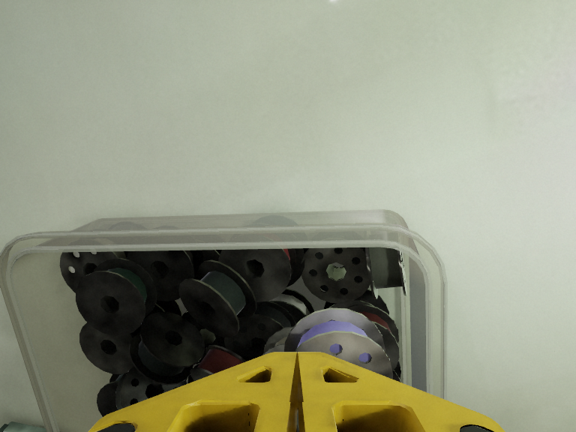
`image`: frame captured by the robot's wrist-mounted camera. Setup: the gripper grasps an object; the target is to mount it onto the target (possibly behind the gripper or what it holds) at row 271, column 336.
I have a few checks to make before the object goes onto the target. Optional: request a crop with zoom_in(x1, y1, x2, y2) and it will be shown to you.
zoom_in(280, 152, 560, 432)
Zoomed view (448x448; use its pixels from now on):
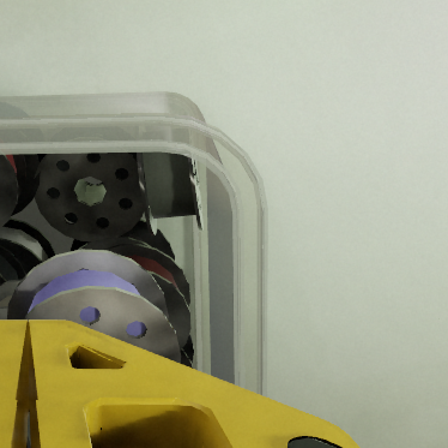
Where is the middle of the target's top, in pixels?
x=89, y=191
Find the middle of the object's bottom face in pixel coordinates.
x=86, y=319
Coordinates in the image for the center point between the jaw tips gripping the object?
x=28, y=356
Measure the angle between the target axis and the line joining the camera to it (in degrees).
27.0
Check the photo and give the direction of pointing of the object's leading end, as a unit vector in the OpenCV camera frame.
[-0.01, -0.35, 0.94]
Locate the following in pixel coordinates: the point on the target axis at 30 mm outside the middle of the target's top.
x=69, y=281
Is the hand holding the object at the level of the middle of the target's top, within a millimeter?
no
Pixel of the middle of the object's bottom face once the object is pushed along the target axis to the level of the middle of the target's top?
x=111, y=175
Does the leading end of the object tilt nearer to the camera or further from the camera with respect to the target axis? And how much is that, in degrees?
1.8° further
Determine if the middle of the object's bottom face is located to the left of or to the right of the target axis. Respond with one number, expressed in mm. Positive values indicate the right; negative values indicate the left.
+3
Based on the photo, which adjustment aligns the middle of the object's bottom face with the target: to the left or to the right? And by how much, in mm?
3 mm left
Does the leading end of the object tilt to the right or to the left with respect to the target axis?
left
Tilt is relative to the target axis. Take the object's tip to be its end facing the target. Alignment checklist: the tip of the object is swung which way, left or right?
left
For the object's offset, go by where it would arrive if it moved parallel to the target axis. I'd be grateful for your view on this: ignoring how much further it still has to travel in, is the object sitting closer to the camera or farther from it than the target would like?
closer
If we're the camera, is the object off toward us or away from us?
toward us
